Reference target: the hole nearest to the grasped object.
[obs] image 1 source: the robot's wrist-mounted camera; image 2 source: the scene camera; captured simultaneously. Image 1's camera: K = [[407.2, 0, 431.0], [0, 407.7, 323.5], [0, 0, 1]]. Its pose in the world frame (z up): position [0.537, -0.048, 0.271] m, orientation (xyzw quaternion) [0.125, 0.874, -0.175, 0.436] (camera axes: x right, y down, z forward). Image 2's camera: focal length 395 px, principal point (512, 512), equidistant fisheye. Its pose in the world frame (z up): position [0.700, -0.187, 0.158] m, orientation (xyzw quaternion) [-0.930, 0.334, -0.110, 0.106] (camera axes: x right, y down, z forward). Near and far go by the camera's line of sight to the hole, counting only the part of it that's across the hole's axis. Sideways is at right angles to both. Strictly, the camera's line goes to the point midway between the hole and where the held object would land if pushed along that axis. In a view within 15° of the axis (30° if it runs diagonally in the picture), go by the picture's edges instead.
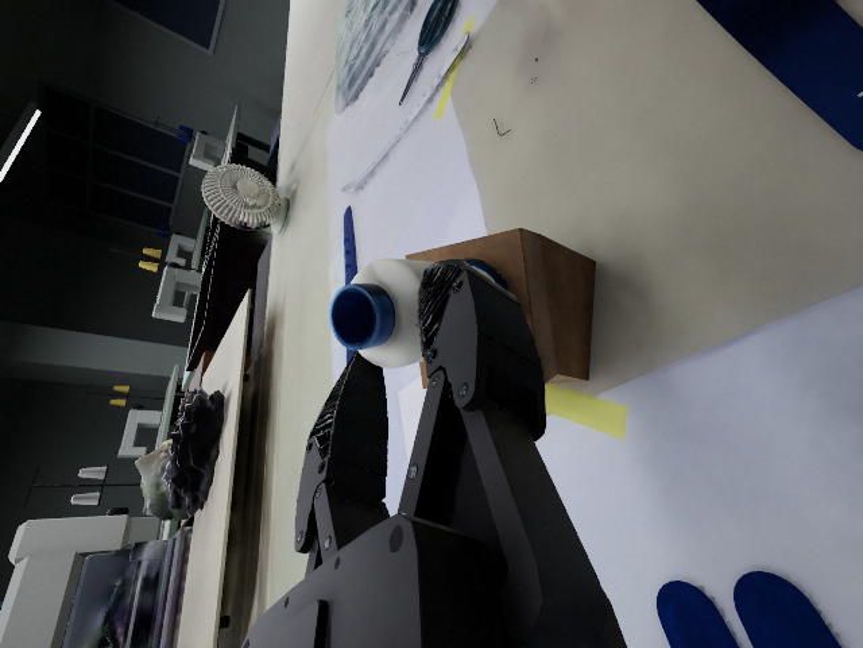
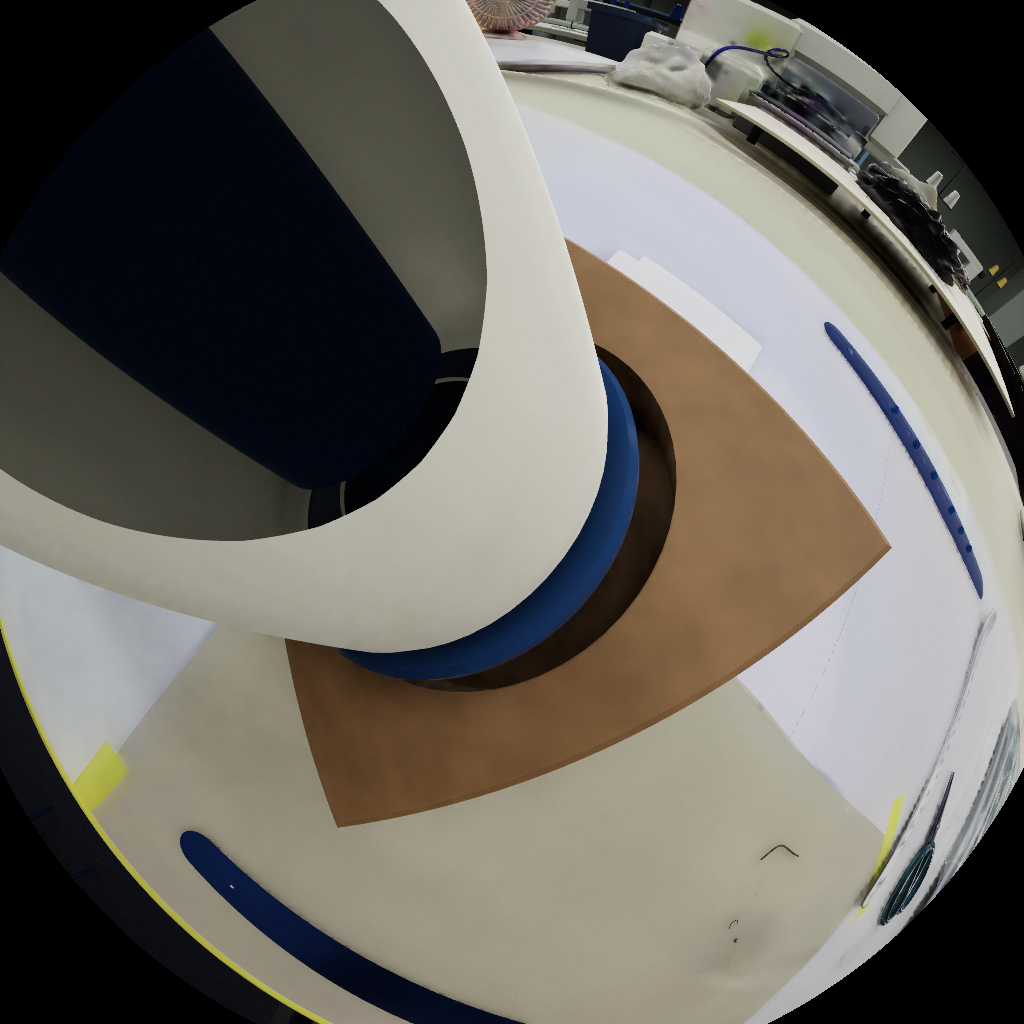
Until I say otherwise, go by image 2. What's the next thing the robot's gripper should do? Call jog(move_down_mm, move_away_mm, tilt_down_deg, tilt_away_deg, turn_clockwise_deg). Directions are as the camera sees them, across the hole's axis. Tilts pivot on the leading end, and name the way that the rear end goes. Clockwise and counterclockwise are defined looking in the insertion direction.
jog(-2.5, -1.5, 0, 0, 0)
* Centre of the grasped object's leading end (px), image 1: (469, 305)
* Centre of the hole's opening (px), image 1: (467, 305)
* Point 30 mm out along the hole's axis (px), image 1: (445, 307)
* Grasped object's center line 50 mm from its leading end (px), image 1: (429, 310)
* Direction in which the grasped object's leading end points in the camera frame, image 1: [0.53, -0.09, 0.84]
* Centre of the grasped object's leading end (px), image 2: (435, 474)
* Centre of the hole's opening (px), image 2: (460, 475)
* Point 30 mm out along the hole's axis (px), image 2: (328, 339)
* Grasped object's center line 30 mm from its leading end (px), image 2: (290, 335)
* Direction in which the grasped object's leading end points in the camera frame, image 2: [0.33, 0.38, 0.86]
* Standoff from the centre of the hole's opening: 2.7 mm
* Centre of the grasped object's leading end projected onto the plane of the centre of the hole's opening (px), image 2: (443, 482)
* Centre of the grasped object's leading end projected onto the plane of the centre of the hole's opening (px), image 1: (471, 305)
